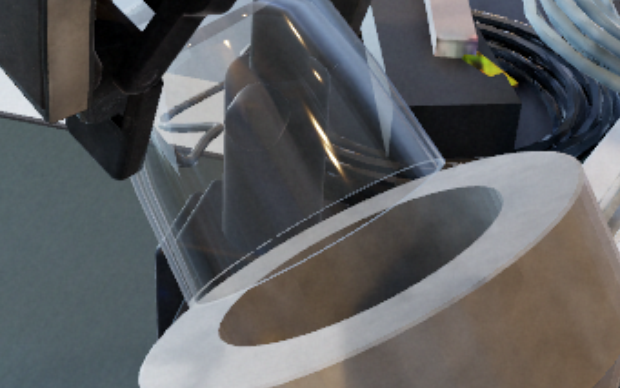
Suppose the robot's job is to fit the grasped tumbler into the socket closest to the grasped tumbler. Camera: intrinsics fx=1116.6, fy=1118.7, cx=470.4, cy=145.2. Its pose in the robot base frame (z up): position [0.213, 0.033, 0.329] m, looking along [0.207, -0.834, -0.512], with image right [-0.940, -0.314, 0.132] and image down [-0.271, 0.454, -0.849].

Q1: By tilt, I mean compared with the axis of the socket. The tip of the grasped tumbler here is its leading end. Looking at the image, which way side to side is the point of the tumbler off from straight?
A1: Right
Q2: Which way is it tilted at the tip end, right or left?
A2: right
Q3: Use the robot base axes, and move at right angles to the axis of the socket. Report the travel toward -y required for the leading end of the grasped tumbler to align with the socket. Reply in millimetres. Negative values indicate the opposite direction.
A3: -5.5
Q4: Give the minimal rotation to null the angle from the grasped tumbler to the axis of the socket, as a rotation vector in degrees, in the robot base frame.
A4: [-3, -6, 1]
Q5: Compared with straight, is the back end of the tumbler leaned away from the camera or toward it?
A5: Away from the camera
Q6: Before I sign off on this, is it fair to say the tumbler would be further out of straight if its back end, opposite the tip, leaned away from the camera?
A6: Yes
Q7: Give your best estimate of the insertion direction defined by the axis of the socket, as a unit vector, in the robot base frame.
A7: [-0.58, 0.10, -0.81]
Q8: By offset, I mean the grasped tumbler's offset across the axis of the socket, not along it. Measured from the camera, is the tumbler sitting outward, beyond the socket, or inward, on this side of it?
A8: Outward
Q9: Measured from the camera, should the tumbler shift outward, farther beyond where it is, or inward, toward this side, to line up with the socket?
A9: Inward
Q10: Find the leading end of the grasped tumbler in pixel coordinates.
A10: [318, 229]
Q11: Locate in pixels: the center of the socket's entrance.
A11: [361, 259]
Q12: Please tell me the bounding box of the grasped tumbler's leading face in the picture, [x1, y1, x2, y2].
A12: [189, 158, 444, 307]
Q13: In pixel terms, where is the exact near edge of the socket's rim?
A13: [383, 301]
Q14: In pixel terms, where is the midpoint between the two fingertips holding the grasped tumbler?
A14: [209, 105]
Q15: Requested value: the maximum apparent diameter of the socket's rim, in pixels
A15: 315 px
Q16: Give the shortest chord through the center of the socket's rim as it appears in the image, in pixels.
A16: 84 px
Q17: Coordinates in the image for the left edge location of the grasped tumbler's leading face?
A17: [188, 303]
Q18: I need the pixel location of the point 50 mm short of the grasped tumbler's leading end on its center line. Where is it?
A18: [223, 64]
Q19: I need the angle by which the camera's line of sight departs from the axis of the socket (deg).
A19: 75°
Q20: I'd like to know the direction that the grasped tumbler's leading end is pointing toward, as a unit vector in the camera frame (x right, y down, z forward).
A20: [0.48, 0.87, 0.12]
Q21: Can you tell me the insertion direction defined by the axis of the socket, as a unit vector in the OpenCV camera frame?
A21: [0.40, 0.89, 0.22]
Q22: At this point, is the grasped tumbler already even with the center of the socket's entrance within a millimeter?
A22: No
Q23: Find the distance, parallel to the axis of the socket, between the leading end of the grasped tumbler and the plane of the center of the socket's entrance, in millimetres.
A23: 9.5 mm
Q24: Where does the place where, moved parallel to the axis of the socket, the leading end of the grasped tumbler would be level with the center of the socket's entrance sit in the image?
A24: [333, 260]
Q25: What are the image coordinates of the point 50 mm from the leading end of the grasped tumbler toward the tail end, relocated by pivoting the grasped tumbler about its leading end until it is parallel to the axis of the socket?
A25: [233, 59]
